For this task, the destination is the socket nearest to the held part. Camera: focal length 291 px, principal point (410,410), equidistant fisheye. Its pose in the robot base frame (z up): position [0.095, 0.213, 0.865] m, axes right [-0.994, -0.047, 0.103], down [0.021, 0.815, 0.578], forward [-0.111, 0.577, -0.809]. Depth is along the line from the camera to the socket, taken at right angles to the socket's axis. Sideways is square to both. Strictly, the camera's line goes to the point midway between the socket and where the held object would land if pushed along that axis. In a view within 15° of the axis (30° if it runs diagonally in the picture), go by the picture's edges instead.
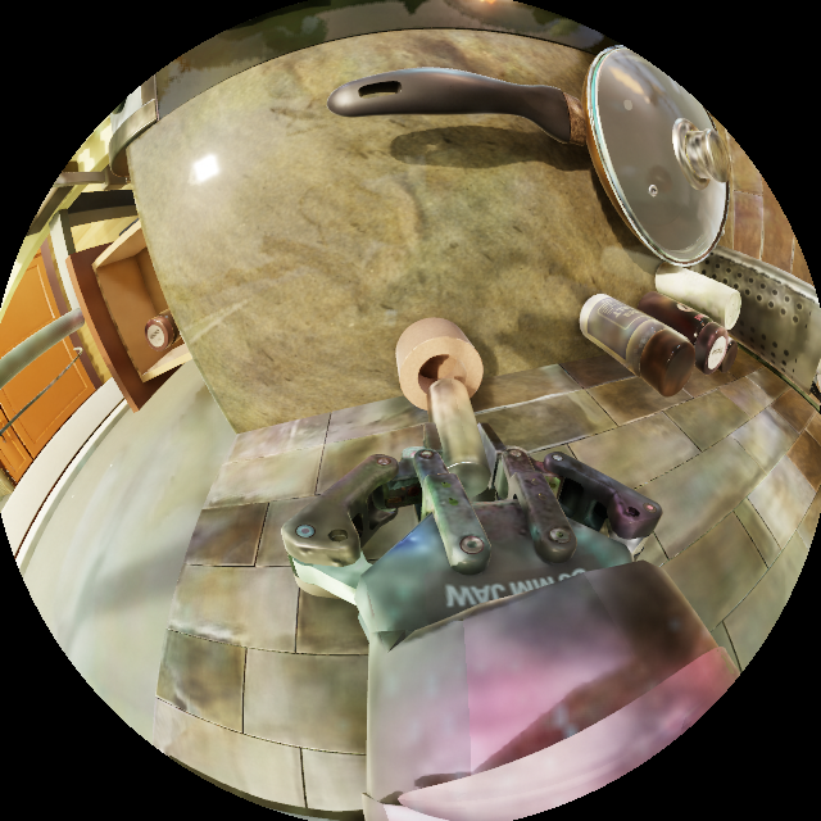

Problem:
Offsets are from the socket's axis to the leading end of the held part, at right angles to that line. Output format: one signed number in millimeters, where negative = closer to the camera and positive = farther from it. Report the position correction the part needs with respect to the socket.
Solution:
-14.4
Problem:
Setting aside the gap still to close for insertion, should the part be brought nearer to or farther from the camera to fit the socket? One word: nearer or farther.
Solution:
nearer
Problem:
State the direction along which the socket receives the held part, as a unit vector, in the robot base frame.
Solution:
[0.00, 0.00, -1.00]
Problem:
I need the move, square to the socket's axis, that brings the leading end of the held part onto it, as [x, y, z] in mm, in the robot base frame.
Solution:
[4.3, -13.9, 0.0]
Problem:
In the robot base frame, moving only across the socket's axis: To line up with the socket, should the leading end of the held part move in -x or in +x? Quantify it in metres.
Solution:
+x, 0.0043 m
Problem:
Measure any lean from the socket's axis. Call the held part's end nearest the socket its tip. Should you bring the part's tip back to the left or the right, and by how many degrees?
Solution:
The left, 5°
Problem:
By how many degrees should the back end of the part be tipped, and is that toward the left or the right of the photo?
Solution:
5°, toward the right.
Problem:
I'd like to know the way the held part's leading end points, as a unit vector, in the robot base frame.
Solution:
[-0.09, -0.02, -1.00]
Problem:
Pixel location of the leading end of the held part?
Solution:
(446,395)
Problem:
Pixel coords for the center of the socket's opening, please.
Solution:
(442,377)
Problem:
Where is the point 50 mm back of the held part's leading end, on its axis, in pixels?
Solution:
(456,444)
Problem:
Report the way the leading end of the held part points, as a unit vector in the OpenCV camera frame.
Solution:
[-0.01, -0.59, 0.81]
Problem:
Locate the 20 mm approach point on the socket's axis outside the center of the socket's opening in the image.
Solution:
(448,392)
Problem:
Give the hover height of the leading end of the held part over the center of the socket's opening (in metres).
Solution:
0.0015 m
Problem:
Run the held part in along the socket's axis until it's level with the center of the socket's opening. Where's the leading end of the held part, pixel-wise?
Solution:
(446,394)
